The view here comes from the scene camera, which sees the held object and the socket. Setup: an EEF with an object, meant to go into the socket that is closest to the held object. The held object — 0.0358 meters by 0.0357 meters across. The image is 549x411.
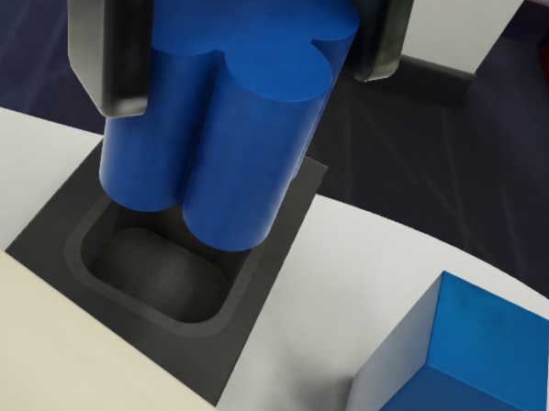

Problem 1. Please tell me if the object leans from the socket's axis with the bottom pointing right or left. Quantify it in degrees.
3.2° right

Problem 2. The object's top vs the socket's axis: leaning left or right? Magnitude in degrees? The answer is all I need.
3.2° left

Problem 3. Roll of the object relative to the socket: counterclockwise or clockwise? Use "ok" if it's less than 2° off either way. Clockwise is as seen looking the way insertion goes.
ok

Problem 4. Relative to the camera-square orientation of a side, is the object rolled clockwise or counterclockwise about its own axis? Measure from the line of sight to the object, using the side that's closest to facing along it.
clockwise

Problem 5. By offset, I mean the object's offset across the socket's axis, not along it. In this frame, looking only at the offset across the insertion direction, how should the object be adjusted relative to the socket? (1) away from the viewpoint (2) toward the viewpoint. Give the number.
1

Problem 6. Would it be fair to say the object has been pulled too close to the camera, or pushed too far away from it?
pulled

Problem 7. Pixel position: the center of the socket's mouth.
[170, 243]

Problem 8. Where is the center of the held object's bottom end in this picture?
[203, 167]

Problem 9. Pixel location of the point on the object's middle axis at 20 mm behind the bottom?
[222, 96]

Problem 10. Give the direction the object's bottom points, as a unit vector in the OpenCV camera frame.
[-0.21, 0.67, 0.71]

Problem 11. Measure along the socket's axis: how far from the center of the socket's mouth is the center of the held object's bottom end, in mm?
36.7 mm

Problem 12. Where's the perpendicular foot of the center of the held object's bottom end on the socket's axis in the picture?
[206, 143]

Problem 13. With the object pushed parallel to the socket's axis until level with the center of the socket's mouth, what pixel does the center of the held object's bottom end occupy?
[166, 267]
